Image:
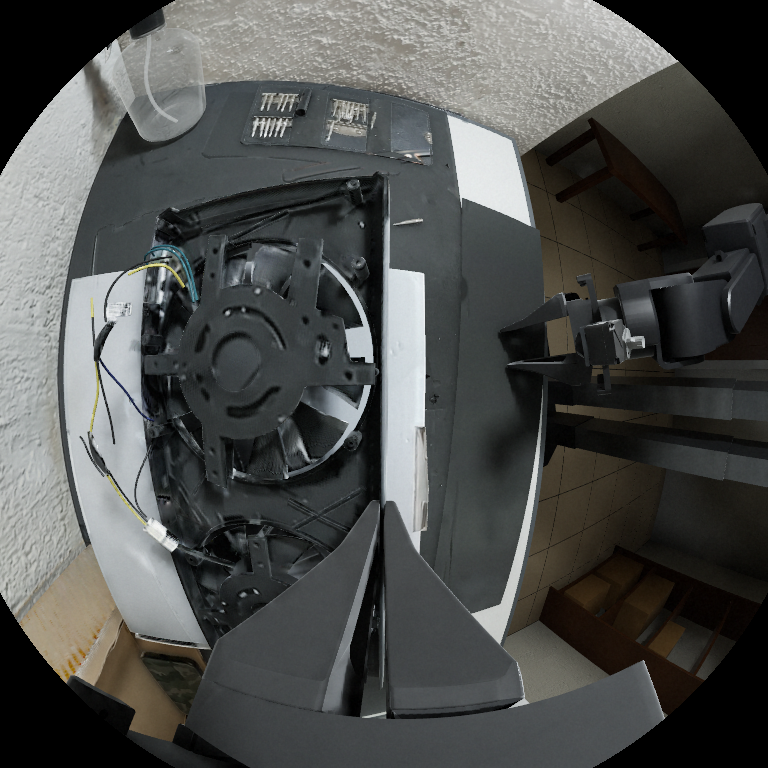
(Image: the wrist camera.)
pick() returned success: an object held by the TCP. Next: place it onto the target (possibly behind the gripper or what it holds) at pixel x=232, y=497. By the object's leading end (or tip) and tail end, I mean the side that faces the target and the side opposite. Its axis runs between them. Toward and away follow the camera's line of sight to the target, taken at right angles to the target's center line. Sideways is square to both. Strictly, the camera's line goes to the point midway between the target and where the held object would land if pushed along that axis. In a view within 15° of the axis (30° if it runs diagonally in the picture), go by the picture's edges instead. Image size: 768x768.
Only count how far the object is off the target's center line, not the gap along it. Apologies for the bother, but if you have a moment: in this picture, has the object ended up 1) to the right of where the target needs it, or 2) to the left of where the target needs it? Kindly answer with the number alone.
1
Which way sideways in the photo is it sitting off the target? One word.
right
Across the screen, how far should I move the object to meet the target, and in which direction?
10.9 mm to the left
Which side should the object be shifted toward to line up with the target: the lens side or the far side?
the far side
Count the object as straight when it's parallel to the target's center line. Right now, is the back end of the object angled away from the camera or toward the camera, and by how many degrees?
Away from the camera, 10.7 degrees
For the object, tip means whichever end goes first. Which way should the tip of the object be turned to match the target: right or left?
Left
